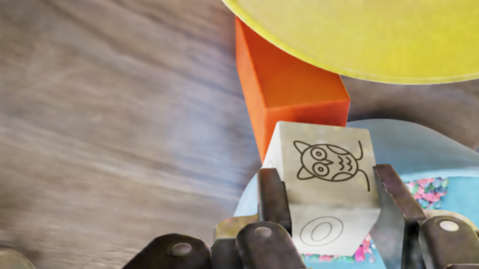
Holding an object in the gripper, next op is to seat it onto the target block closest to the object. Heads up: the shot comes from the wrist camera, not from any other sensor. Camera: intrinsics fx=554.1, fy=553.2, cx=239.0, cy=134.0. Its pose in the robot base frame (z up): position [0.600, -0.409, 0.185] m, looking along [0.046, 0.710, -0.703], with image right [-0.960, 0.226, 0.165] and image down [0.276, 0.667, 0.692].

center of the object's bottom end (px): (311, 152)
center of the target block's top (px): (305, 135)
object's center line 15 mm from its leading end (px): (316, 190)
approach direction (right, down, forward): [-0.16, -0.69, 0.70]
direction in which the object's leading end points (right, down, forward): [-0.02, -0.78, 0.63]
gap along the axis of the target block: 7.1 mm
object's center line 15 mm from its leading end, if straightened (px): (323, 186)
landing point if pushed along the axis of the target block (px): (305, 137)
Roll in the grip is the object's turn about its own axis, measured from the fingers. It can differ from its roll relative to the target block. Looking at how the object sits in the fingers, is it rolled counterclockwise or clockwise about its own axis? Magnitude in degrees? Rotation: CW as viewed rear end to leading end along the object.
9° clockwise
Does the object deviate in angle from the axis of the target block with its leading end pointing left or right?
right
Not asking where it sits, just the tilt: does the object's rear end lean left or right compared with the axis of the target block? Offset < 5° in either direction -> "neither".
left
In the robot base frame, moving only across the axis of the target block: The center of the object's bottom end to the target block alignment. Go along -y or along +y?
-y
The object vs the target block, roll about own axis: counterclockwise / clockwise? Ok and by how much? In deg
9° clockwise
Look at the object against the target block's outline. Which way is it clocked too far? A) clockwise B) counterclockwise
A
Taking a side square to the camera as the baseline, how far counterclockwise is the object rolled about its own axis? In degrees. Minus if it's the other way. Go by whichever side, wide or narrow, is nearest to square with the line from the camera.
-19
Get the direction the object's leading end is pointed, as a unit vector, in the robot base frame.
[-0.17, -0.08, -0.98]
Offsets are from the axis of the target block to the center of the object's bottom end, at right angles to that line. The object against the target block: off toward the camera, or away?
away
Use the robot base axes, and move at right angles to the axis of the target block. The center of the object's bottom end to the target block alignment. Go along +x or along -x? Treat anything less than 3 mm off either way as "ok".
ok
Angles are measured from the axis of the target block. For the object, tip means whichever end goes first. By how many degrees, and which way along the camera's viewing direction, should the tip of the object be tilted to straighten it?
4° away from the camera
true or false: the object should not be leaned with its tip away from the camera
false
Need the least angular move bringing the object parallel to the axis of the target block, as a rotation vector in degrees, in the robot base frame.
[5, -10, 0]
